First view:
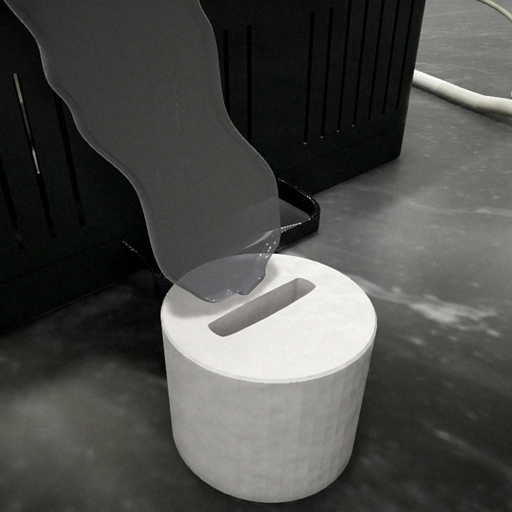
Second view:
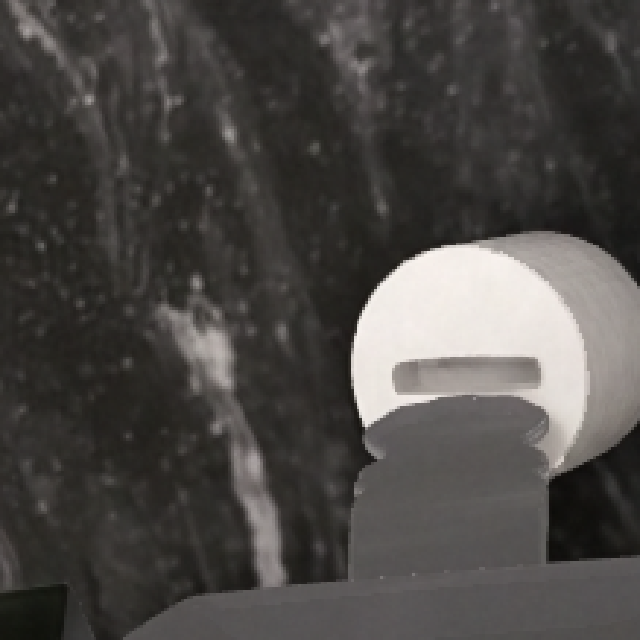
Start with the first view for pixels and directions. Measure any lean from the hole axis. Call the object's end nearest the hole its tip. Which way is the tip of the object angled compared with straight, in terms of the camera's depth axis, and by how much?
Away from the camera, 14°
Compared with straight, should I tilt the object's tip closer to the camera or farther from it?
Closer to the camera.
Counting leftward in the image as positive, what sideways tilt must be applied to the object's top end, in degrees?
-19°
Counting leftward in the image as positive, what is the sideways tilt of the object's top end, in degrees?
19°
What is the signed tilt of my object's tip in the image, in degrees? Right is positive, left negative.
19°
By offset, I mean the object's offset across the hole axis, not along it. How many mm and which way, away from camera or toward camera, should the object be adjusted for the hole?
3.6 mm toward the camera.
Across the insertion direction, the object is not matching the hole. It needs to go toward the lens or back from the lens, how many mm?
Toward the lens, 3.6 mm.
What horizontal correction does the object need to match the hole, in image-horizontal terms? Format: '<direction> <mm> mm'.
right 2.5 mm
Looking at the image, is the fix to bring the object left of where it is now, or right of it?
The fix is to bring it right.
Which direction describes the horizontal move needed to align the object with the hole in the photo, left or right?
Right
